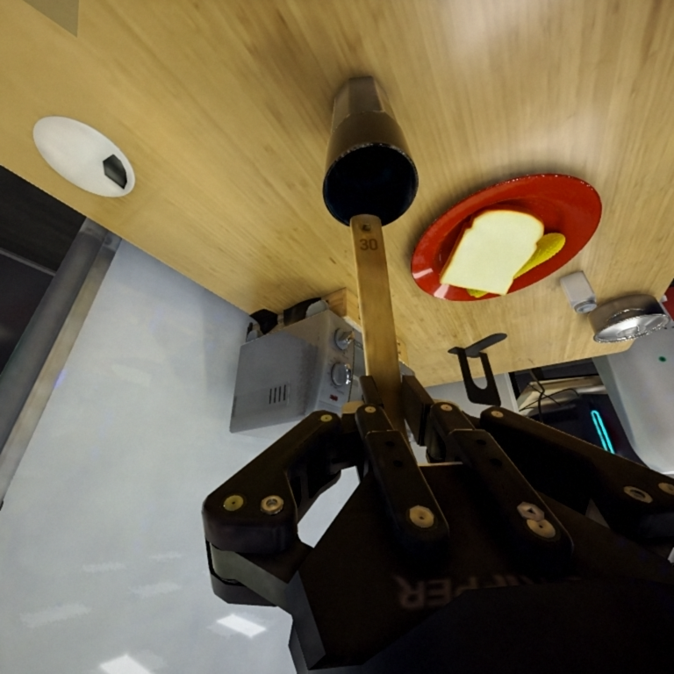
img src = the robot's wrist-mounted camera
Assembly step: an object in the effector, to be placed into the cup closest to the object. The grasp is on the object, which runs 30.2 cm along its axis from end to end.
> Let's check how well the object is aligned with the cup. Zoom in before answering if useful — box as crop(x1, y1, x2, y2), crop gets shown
crop(270, 120, 500, 350)
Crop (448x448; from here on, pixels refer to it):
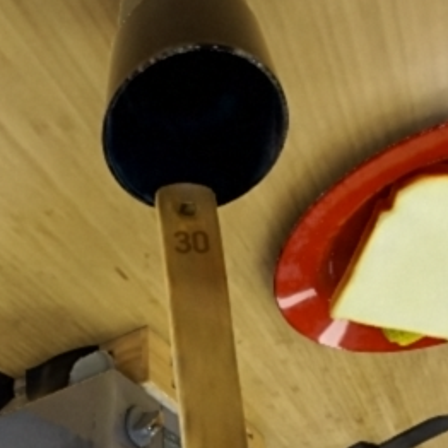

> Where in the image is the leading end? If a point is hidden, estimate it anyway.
(182,190)

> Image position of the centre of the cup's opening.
(194,141)

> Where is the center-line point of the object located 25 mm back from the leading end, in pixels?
(187,234)

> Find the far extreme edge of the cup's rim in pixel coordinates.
(199,209)

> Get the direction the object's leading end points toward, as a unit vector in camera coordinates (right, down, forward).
[-0.04, -0.89, 0.46]

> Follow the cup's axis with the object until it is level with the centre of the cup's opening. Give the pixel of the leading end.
(180,163)

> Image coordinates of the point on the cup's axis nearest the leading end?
(197,168)

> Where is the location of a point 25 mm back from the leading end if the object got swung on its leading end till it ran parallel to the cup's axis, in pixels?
(186,234)

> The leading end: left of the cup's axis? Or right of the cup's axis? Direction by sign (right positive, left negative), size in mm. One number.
-7

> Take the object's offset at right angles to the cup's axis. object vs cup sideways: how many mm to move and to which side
7 mm, right

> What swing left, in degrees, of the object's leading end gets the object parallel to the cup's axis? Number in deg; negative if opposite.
-1

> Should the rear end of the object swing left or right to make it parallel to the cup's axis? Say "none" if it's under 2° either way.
none

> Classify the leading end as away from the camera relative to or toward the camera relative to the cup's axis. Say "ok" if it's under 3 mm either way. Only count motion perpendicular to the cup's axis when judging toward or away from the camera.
Away

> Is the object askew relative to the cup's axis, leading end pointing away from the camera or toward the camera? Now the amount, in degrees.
0°
